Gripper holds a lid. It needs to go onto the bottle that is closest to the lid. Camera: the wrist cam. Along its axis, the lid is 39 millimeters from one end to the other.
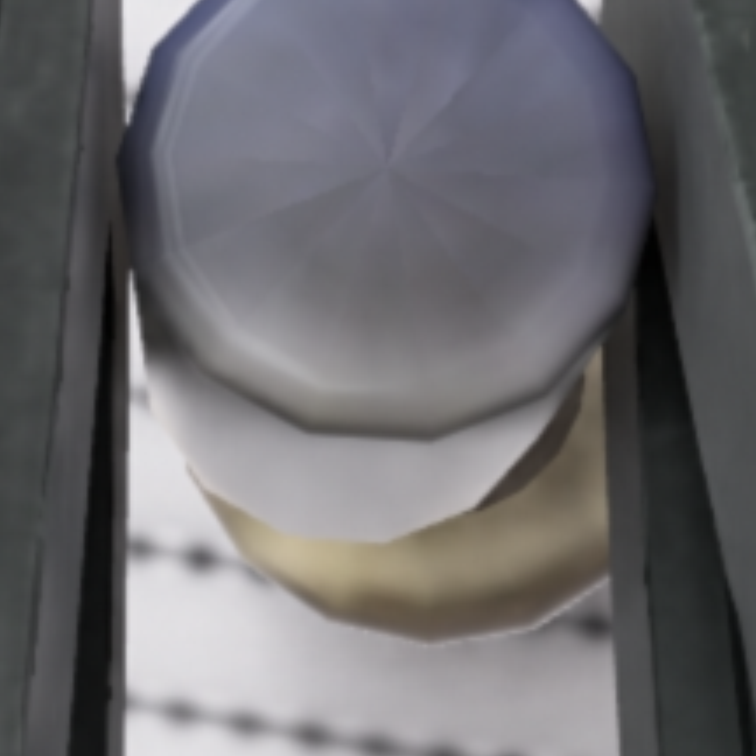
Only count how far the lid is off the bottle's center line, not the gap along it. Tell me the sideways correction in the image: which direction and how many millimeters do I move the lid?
Right, 3.0 mm
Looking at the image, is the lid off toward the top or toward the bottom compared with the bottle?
It's off toward the top of the image.
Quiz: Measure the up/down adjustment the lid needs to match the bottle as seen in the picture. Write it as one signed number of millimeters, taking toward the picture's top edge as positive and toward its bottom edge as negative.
-0.8 mm
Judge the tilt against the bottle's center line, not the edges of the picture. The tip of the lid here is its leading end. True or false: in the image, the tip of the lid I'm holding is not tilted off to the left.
False
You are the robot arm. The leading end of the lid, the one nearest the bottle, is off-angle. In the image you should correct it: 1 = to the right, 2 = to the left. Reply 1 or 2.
1
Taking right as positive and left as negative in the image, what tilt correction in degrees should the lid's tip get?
5°
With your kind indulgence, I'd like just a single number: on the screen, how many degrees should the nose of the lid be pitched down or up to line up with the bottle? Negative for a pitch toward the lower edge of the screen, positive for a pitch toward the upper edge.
+4°
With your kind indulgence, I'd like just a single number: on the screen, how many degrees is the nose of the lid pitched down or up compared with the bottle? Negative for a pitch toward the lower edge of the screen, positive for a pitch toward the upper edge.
-4°
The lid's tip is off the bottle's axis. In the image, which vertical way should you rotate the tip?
Up
